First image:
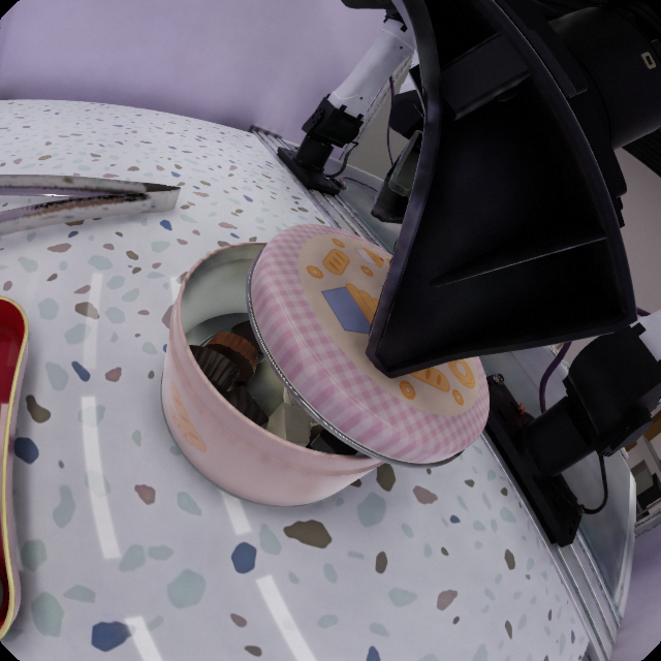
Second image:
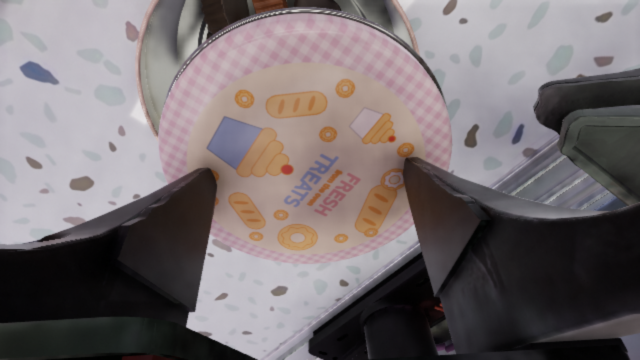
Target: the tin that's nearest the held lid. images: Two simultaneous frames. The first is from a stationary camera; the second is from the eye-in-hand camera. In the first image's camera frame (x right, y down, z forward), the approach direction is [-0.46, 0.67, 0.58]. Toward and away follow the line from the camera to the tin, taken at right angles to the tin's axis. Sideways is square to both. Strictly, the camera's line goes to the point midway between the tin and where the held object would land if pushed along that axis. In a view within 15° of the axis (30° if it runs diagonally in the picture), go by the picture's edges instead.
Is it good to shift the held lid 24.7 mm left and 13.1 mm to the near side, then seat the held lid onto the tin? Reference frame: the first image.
No. Swing the held lid's rear end 4 degrees left, pivoting on its leading end. Then make that move, and push it straight on.
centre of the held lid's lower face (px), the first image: x=380, y=332
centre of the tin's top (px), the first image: x=322, y=324
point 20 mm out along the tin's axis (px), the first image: x=342, y=293
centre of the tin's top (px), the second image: x=282, y=105
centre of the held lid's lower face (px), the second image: x=307, y=159
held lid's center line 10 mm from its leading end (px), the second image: x=307, y=171
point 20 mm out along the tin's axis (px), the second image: x=279, y=122
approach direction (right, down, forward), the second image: [-0.03, -0.56, 0.83]
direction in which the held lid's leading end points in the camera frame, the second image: [-0.03, -0.62, 0.78]
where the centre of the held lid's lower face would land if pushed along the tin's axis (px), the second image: x=307, y=151
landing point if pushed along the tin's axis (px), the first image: x=372, y=342
